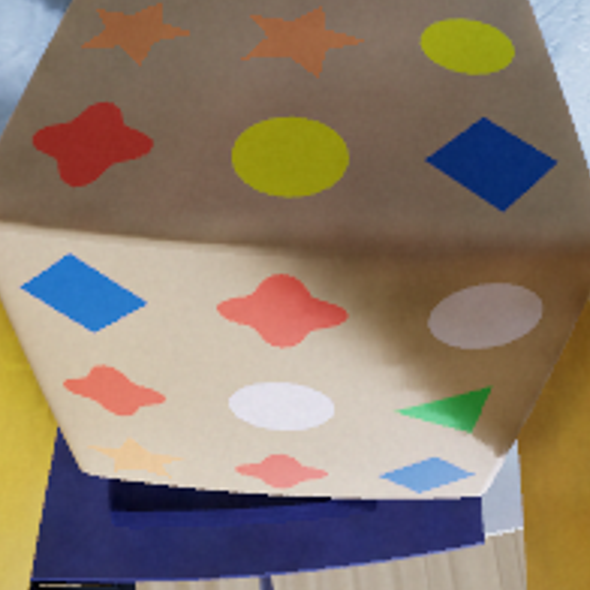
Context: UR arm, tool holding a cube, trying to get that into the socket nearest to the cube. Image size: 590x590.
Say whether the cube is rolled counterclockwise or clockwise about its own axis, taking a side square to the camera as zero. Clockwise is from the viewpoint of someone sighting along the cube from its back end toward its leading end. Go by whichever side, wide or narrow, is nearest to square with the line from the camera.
Clockwise
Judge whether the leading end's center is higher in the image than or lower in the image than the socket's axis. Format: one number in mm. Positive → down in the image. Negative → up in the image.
-7.4
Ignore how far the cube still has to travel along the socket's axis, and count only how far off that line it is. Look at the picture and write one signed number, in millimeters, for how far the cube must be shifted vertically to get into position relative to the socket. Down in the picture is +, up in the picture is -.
+7.4 mm
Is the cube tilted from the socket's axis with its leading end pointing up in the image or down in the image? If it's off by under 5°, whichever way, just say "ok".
Down
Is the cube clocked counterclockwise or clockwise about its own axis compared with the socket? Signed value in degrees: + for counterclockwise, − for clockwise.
-10
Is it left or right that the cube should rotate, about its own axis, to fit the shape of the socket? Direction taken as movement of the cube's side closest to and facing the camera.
Right
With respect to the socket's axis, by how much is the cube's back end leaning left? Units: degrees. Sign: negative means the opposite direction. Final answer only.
+13
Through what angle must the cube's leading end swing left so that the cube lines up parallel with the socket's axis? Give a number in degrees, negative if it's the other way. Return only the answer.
+13
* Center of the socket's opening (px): (242, 396)
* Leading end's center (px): (292, 334)
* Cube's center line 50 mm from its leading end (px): (298, 83)
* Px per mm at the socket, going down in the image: 4.3
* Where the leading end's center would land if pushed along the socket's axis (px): (226, 363)
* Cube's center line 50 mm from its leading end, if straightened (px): (425, 271)
